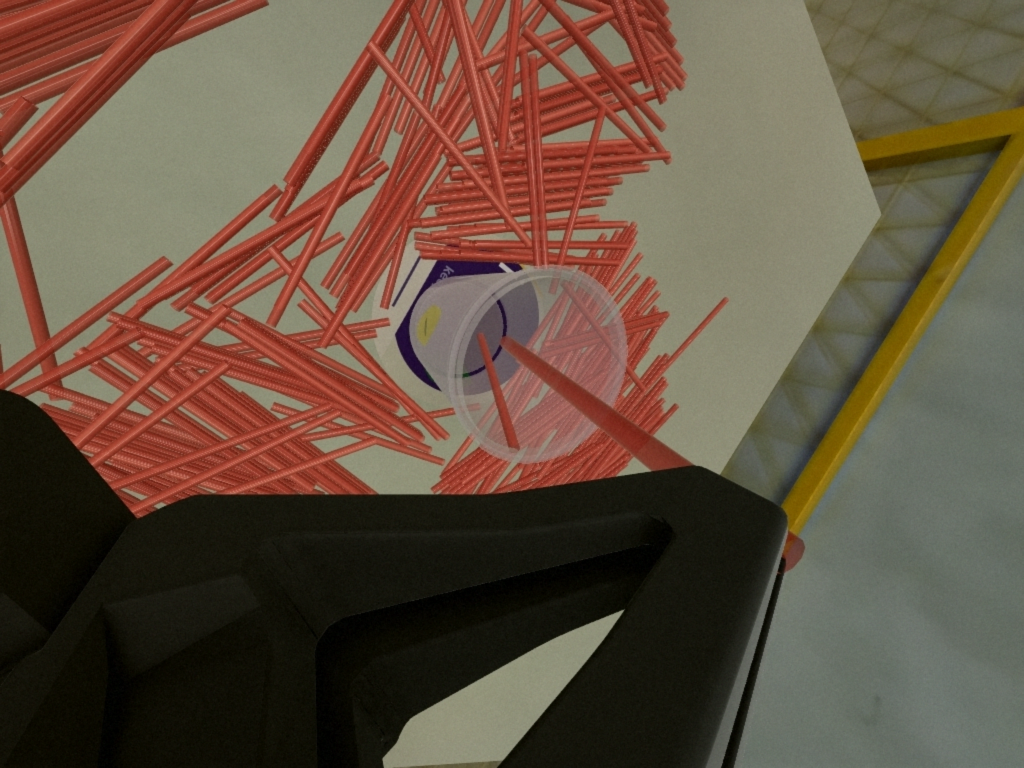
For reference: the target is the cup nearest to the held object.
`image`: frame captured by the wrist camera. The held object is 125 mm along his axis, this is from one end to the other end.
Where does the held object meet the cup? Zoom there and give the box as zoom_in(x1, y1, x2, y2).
zoom_in(310, 130, 760, 580)
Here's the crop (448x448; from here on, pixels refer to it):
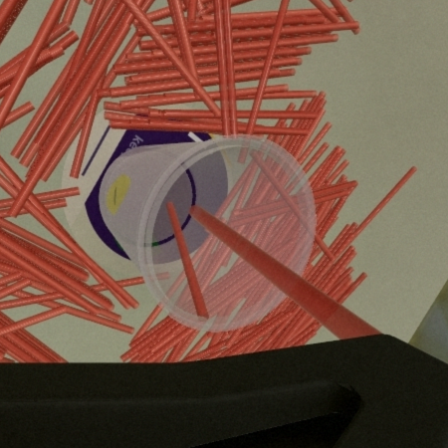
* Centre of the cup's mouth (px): (238, 240)
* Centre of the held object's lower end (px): (195, 211)
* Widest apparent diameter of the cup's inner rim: 183 px
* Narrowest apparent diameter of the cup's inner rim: 150 px
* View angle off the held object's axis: 21.4 degrees
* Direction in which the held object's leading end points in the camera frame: [-0.30, -0.32, 0.90]
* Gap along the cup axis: 2.6 mm
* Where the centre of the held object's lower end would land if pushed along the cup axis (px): (192, 210)
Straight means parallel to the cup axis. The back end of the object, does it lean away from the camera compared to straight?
No
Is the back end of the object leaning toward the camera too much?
Yes
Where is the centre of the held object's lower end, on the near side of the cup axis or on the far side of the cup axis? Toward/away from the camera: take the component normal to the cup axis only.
Near side
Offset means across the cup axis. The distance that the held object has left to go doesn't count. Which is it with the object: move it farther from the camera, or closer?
Move it farther from the camera, 27.8 mm.
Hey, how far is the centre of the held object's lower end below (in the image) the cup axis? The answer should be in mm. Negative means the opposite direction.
-3.8
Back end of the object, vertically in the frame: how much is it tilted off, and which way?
5.2°, down
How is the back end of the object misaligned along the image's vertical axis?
Tilted down
